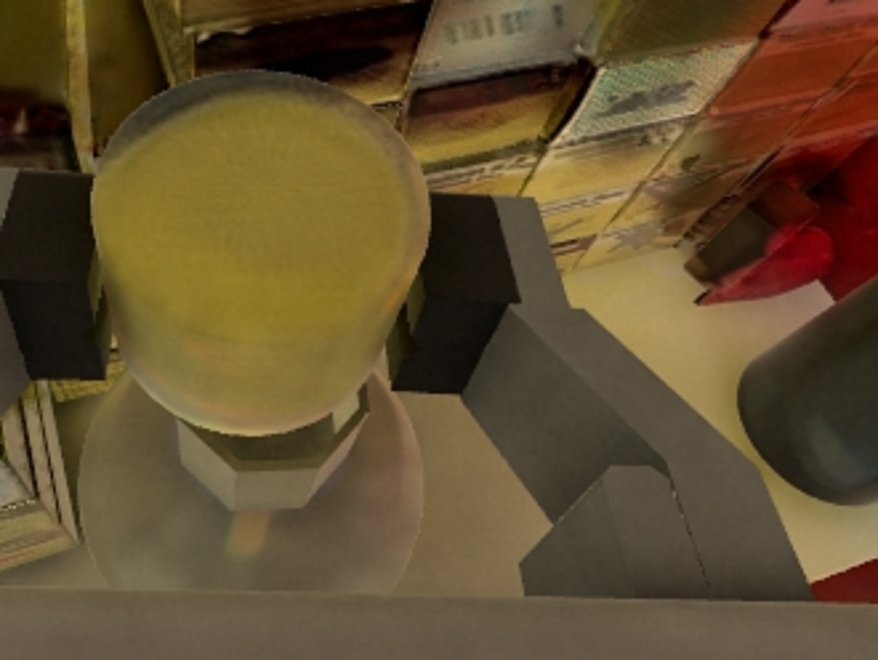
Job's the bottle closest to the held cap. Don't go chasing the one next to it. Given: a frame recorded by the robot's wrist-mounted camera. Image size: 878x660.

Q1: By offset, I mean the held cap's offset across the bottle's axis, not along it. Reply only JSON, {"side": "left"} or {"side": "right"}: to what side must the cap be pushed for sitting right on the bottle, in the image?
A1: {"side": "right"}

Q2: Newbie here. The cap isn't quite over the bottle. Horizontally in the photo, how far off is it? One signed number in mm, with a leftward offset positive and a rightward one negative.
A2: +4.1 mm

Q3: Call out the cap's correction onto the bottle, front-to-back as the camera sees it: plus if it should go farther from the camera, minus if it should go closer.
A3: -2.6 mm
